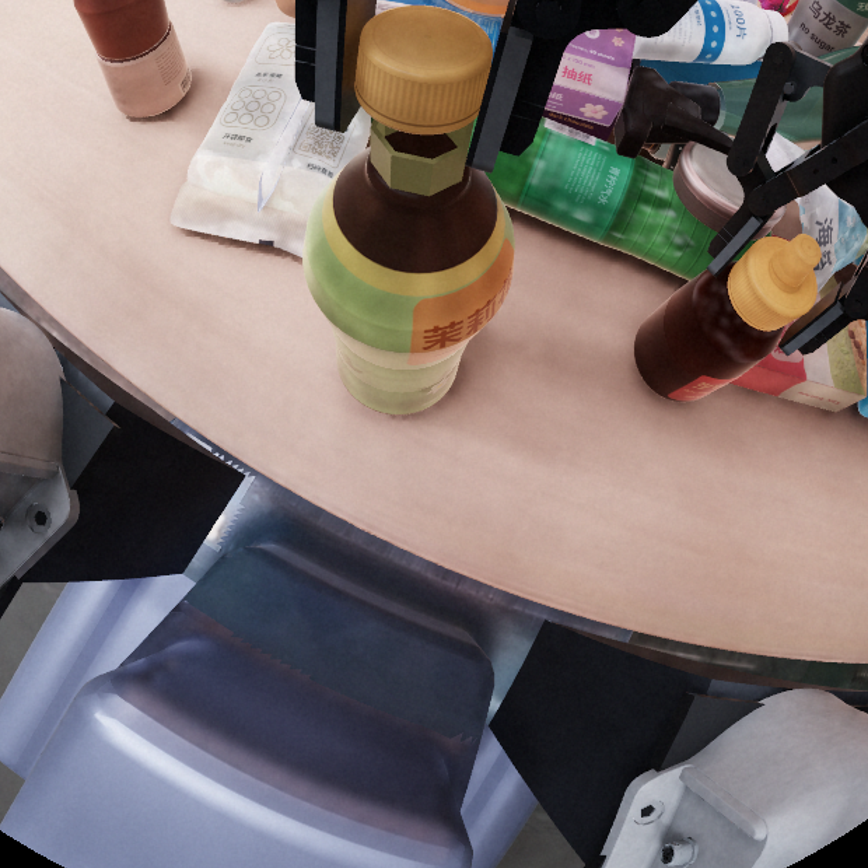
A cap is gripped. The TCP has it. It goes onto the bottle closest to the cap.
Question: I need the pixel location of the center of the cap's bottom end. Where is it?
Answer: (419, 92)

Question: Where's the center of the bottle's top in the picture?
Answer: (423, 122)

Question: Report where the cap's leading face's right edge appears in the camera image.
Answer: (483, 100)

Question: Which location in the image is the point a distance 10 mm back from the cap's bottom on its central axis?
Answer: (424, 59)

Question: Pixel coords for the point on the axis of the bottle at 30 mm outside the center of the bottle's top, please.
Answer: (433, 25)

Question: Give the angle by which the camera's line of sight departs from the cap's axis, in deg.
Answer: 51°

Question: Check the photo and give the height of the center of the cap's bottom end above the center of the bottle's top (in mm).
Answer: 7.0 mm

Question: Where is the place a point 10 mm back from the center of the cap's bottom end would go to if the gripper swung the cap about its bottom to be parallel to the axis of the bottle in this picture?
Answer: (422, 60)

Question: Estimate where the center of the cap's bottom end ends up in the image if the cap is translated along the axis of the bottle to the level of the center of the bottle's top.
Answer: (417, 112)

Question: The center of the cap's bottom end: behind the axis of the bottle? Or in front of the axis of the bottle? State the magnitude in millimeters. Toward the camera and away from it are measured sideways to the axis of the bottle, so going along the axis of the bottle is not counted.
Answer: Behind, 3.5 mm

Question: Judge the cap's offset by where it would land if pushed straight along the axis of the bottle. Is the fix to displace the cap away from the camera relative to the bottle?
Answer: No

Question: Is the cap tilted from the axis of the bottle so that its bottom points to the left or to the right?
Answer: Left

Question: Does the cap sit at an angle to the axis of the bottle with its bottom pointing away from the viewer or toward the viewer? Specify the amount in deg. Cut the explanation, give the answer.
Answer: Toward, 4°

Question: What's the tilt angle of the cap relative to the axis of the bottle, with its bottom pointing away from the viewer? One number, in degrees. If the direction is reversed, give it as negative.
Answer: -4

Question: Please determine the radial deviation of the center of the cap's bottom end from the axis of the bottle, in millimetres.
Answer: 3.9 mm
